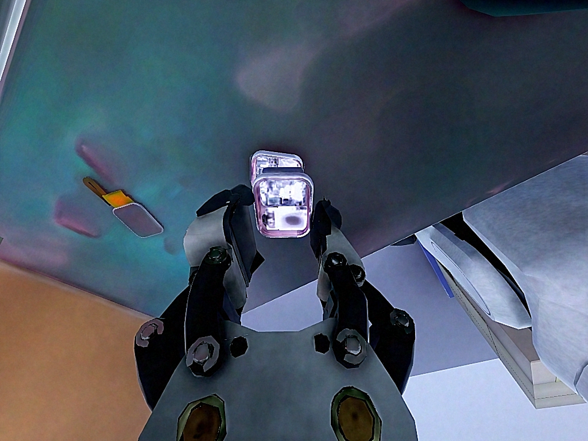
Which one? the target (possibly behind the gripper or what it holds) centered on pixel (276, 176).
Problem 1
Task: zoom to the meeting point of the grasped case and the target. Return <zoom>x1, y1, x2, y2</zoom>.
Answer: <zoom>220, 80, 370, 230</zoom>
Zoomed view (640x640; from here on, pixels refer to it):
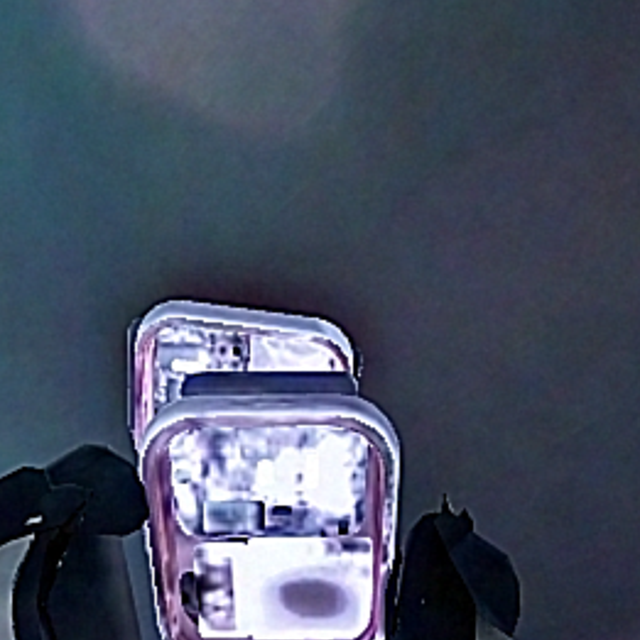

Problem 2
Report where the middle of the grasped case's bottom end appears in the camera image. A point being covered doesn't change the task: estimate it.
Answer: [273, 517]

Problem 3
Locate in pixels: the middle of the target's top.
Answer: [240, 411]

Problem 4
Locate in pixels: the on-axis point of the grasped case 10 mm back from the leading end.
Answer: [272, 547]

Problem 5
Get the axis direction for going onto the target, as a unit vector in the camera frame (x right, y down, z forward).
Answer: [-0.02, -0.61, 0.79]

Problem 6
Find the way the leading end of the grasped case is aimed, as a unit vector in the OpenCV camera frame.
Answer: [-0.02, -0.54, 0.84]

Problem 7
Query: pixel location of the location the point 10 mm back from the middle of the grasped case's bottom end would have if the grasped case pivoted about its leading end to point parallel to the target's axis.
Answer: [272, 552]

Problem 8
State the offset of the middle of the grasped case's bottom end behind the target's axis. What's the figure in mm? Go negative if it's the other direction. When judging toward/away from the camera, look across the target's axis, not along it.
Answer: -4.4

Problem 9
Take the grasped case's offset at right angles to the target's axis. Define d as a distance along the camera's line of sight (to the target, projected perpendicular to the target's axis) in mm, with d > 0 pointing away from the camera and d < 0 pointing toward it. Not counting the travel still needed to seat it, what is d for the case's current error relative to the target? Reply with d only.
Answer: -4.4

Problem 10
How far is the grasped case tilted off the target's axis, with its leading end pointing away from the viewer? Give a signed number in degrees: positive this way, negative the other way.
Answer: 5
